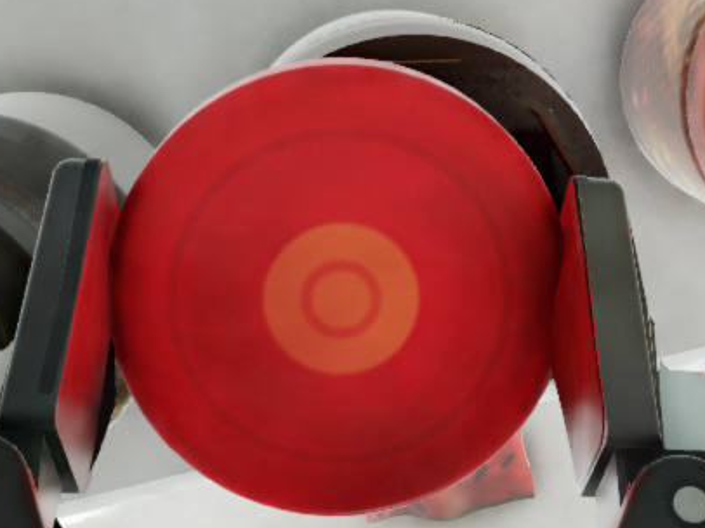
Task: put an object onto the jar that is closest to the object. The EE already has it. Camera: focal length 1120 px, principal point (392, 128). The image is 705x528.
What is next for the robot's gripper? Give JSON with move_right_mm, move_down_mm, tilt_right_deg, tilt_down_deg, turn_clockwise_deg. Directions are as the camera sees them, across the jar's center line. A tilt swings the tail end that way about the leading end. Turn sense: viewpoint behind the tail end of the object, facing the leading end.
{"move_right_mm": 11.7, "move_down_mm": -3.0, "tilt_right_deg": -1, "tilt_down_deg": -1, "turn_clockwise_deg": 0}

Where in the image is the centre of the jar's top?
(418, 249)

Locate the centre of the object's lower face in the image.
(339, 277)

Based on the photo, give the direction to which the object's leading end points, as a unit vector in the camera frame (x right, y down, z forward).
[-0.06, -0.13, 0.99]

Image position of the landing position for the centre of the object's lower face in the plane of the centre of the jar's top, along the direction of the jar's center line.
(340, 269)

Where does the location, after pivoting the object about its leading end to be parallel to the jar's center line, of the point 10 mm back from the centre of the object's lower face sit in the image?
(339, 295)
